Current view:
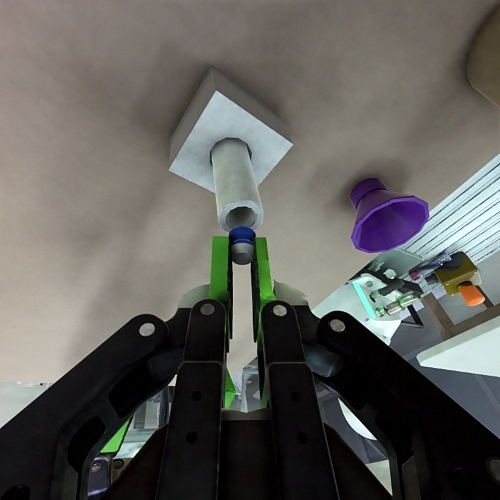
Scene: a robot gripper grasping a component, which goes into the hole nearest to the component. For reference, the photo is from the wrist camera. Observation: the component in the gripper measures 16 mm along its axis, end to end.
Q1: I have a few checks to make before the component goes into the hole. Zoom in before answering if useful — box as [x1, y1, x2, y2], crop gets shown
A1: [200, 180, 300, 280]
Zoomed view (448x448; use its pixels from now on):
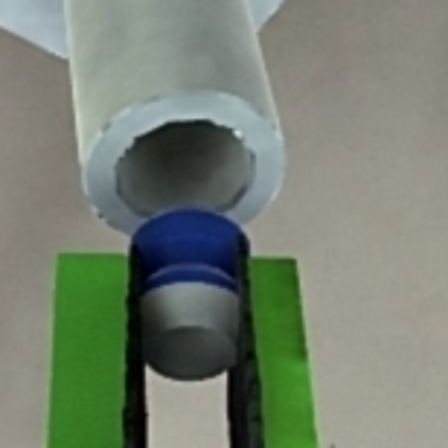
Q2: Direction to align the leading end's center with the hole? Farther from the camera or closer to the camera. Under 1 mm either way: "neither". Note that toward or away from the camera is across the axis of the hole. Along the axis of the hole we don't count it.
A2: Closer
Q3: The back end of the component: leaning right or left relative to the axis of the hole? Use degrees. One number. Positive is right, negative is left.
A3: -7
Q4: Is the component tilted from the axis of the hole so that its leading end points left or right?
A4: Right
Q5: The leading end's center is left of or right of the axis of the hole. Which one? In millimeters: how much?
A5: 0.7 mm left
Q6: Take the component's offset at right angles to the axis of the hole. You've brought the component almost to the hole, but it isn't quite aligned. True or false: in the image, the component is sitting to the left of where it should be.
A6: True
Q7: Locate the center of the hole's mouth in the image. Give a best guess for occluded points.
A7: [186, 174]
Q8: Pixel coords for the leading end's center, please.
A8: [189, 234]
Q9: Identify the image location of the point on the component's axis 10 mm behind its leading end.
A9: [189, 307]
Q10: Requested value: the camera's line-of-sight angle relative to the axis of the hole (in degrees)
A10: 43
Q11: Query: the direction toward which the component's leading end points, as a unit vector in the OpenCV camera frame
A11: [-0.02, -0.79, 0.62]
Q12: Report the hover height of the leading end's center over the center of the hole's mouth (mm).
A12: 4.0
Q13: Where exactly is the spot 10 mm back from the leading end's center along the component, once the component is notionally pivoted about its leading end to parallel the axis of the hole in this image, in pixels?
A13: [201, 303]
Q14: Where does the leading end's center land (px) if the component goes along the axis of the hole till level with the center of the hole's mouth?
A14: [185, 209]
